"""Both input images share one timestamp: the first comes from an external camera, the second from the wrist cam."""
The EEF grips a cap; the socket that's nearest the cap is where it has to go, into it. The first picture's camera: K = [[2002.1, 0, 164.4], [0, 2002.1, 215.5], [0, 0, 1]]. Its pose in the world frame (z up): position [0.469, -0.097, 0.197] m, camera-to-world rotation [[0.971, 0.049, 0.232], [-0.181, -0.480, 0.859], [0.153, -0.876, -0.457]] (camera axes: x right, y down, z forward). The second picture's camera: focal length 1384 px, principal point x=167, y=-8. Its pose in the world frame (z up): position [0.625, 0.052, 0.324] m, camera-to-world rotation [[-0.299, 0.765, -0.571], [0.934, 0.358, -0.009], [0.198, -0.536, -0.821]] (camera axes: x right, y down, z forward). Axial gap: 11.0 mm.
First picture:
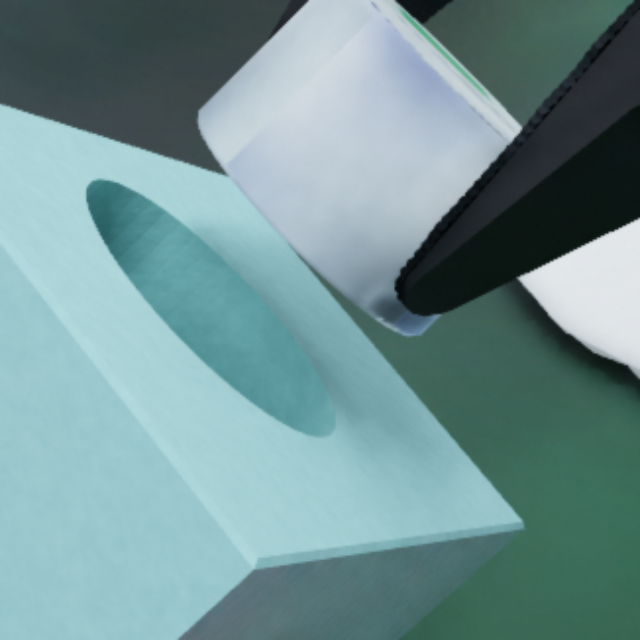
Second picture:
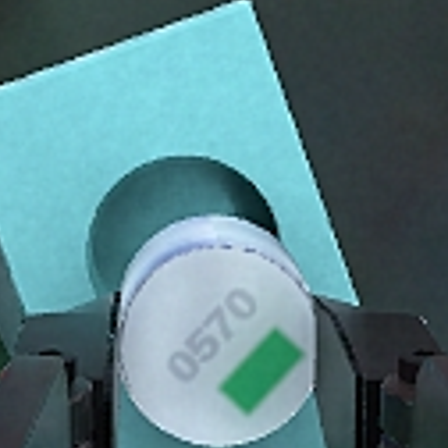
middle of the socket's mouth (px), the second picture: x=184, y=253
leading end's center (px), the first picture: x=307, y=223
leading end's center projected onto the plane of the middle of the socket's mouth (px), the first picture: x=232, y=295
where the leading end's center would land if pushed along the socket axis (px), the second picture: x=211, y=294
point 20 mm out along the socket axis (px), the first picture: x=355, y=167
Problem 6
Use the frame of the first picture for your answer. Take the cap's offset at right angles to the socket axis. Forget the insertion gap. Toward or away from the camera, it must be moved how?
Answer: Toward the camera
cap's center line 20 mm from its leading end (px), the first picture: x=447, y=86
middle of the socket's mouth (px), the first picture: x=213, y=305
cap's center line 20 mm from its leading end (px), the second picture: x=217, y=342
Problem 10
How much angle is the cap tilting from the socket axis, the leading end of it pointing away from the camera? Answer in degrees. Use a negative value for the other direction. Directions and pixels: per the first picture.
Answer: -1
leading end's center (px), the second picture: x=213, y=309
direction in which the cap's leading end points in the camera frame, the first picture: [-0.69, 0.69, 0.22]
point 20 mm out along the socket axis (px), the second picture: x=183, y=277
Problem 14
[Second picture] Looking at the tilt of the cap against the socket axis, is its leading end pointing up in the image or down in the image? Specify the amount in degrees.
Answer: up, 1°
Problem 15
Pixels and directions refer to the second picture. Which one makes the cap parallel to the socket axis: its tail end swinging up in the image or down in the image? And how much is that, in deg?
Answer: up, 1°
